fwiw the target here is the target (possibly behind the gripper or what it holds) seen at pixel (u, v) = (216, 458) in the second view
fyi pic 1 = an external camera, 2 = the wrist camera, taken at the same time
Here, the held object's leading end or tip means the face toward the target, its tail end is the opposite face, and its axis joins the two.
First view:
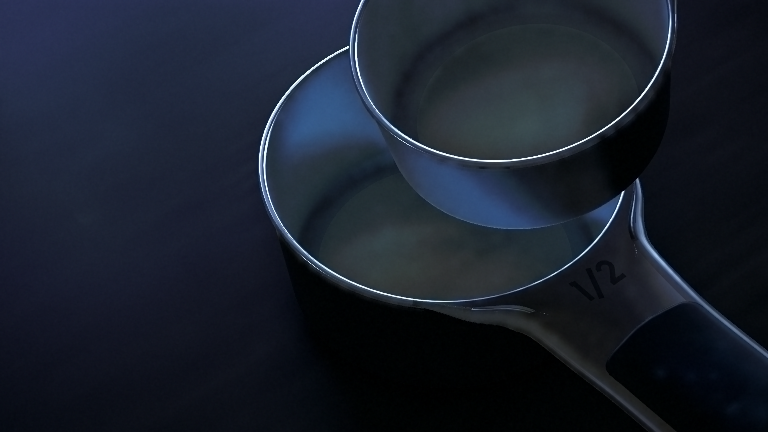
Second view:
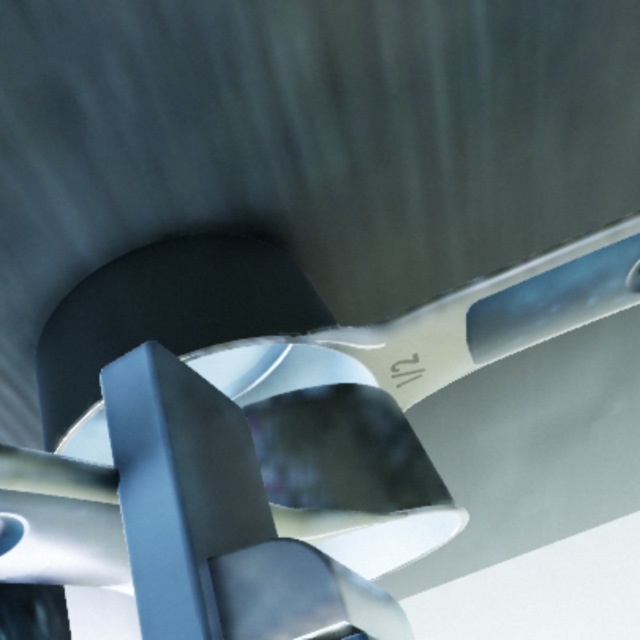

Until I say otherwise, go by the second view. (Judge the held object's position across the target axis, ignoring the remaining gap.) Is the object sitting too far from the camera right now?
No

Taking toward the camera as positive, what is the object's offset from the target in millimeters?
14.0 mm

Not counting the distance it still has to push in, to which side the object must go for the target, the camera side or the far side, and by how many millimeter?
To the far side, 14.0 mm.

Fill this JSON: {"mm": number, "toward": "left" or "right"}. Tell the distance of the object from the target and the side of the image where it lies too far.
{"mm": 7.5, "toward": "right"}

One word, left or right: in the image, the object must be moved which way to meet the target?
left

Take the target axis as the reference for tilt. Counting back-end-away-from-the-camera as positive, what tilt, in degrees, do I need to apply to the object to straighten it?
-11 degrees

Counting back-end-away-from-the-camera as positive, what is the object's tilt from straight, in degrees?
11 degrees

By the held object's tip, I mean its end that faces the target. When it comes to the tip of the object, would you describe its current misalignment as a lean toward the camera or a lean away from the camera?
Toward
